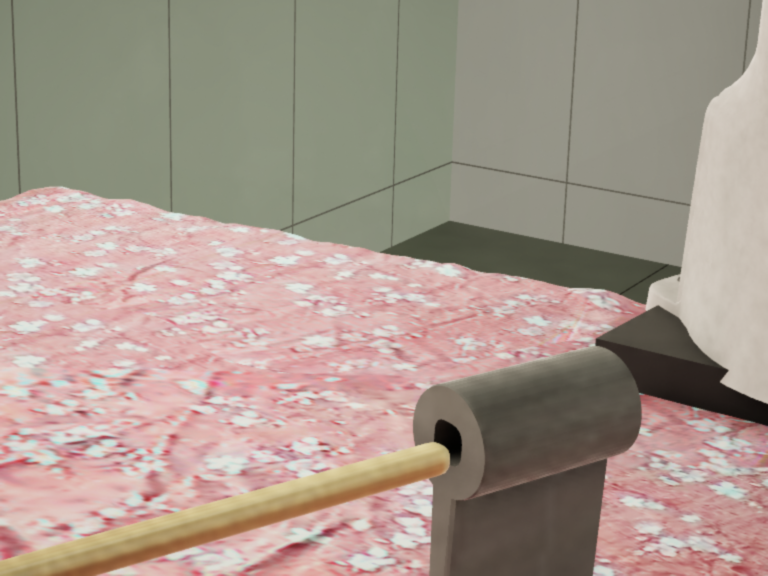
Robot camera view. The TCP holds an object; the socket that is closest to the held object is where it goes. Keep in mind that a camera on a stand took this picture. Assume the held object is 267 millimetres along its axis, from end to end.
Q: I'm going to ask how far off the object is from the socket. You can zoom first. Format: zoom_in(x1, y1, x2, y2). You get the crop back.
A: zoom_in(310, 310, 540, 540)
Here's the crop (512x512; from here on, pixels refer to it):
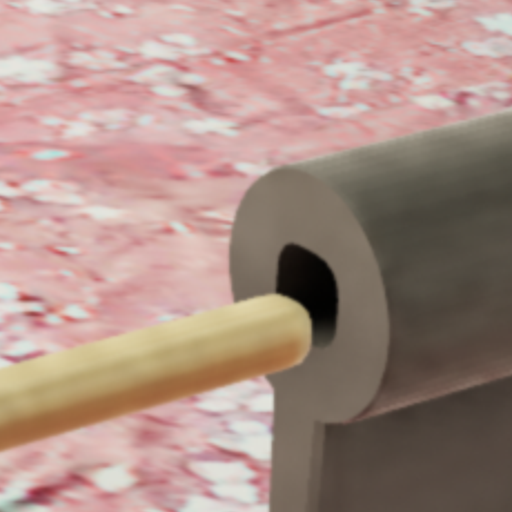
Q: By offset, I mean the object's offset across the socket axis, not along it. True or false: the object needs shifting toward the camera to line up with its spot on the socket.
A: False
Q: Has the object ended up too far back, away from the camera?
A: No
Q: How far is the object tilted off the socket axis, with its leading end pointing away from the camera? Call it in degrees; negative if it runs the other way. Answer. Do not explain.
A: 0
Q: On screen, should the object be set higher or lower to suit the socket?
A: higher
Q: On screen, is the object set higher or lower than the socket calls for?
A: lower
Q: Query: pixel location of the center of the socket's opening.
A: [306, 295]
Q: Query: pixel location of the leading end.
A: [300, 324]
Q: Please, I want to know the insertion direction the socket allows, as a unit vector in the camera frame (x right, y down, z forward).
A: [0.81, -0.16, 0.56]
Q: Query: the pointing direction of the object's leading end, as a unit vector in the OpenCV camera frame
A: [0.81, -0.17, 0.56]
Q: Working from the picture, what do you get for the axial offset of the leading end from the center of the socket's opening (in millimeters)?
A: 8.4
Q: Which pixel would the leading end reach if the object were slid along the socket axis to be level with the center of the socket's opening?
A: [366, 306]
